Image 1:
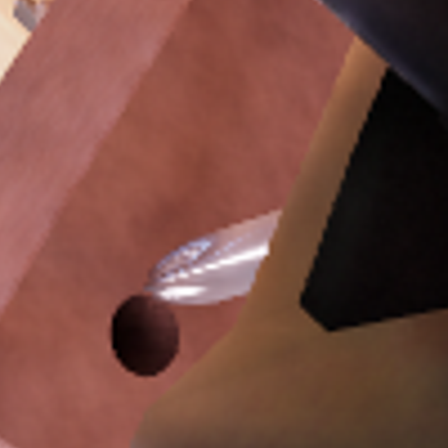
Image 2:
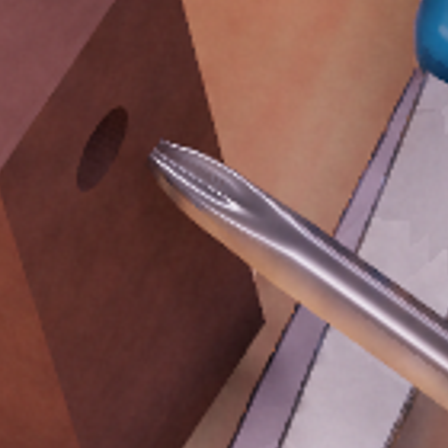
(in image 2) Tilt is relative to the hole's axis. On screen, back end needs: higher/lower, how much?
Higher, 10°
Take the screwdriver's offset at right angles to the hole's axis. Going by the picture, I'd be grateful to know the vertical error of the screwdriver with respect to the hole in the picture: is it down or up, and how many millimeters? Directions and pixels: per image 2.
Up, 1.8 mm
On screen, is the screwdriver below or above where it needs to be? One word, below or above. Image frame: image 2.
above
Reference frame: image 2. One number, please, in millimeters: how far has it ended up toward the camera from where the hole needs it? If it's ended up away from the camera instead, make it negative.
-4.3 mm
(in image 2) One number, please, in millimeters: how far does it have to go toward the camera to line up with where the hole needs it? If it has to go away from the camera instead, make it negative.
+4.3 mm
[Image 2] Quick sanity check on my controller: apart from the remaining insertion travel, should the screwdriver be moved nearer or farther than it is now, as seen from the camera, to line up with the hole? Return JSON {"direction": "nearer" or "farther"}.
{"direction": "nearer"}
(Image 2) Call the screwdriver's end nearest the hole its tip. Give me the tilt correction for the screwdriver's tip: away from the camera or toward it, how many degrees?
Away from the camera, 13°
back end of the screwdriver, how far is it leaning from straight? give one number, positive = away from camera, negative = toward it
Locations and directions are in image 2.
+13°
